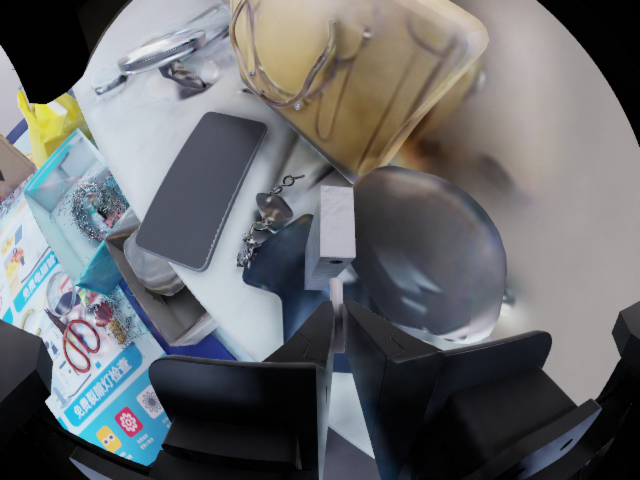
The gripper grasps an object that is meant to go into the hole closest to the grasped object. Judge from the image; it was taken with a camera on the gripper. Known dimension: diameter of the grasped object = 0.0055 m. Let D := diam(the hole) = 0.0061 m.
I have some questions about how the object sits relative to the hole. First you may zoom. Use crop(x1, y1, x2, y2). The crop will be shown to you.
crop(280, 240, 390, 350)
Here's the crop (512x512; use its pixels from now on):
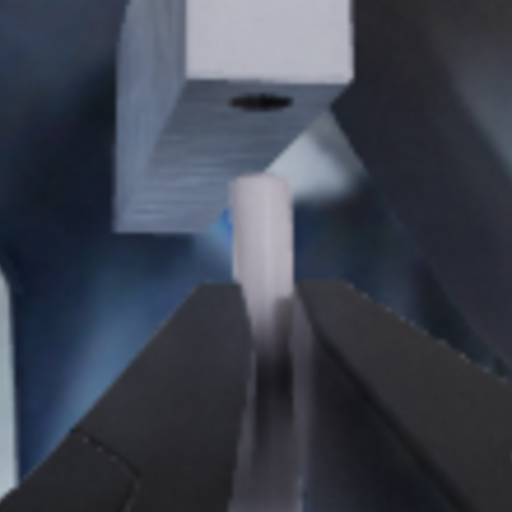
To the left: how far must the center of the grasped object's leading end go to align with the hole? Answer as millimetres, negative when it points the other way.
0
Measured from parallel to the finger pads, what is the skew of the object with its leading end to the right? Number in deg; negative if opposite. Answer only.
+1
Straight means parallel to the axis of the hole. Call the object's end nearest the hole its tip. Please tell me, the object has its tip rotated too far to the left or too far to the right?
Too far to the left.
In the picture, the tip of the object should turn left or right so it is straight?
right
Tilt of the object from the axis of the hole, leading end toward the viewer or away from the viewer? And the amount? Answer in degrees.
away, 5°
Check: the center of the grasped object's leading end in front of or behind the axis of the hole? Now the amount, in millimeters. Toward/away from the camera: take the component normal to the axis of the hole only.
behind, 5 mm
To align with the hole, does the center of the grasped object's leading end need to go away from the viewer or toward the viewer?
toward
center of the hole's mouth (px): (261, 102)
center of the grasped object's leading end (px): (260, 179)
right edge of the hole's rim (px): (295, 102)
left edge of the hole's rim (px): (227, 103)
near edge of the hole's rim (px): (261, 94)
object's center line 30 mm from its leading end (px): (269, 496)
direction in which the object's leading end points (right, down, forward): [-0.01, -0.92, 0.40]
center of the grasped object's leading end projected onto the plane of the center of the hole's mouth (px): (260, 115)
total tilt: 5°
